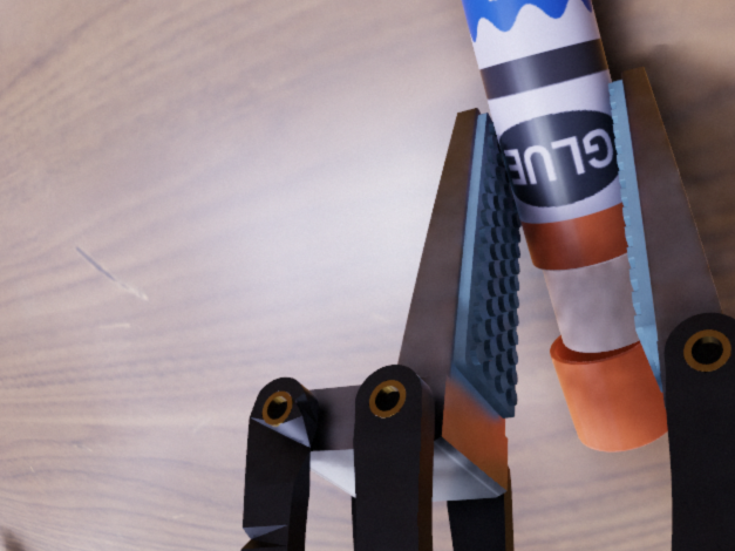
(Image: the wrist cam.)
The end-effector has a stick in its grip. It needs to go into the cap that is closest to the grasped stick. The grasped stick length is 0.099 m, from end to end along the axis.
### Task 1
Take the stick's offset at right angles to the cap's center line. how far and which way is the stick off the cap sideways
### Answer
2.3 mm right
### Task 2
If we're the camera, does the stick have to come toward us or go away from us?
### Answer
away from us
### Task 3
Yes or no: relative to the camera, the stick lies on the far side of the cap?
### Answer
No
